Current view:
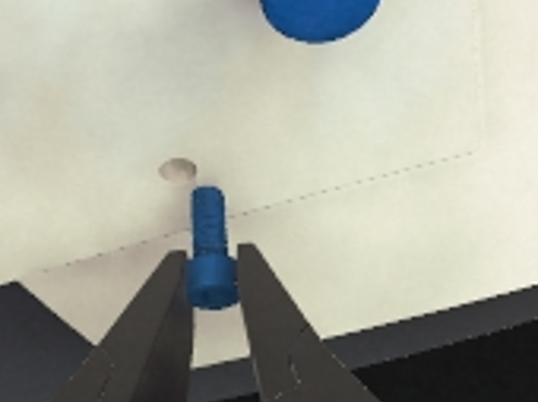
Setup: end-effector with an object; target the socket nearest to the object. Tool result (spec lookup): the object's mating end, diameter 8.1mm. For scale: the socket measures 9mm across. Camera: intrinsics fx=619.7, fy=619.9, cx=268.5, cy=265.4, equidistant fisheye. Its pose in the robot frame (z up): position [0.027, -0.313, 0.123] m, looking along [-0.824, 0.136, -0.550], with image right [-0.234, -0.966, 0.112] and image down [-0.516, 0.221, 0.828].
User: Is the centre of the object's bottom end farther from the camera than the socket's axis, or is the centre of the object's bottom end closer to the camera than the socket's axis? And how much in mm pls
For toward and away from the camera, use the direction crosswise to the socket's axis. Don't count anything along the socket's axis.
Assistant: 2.0 mm farther

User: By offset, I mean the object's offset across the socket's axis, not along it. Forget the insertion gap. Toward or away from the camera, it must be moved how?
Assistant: Toward the camera

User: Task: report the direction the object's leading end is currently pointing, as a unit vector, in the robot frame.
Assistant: [0.06, -0.02, -1.00]

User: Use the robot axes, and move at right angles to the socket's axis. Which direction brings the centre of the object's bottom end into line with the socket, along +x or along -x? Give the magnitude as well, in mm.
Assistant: 4.0 mm +x

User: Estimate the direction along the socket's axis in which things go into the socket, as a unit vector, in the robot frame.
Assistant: [0.00, 0.00, -1.00]

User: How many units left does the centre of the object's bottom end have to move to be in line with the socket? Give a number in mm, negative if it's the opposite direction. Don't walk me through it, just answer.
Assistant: 6.9

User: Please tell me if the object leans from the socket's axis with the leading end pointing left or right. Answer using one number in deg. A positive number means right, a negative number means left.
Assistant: 0.0

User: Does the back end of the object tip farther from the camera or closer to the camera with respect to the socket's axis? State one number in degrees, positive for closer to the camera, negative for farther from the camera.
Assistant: -3.3

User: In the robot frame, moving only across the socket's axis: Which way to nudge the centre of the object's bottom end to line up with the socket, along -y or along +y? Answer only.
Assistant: +y

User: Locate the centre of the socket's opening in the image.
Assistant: [178, 171]

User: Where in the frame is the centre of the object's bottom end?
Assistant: [207, 194]

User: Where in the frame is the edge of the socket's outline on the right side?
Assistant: [196, 170]

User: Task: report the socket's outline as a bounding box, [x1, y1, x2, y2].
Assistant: [159, 158, 196, 184]

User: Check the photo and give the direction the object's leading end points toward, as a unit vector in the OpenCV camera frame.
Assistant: [-0.11, -0.86, 0.50]

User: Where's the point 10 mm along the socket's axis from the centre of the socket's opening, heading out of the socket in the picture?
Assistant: [179, 203]

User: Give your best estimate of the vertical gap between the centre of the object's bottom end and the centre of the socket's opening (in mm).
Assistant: 6.2

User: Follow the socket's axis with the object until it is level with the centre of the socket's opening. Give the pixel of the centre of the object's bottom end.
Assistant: [206, 175]

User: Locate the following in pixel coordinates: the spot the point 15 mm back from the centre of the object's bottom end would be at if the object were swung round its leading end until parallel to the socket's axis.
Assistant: [211, 245]
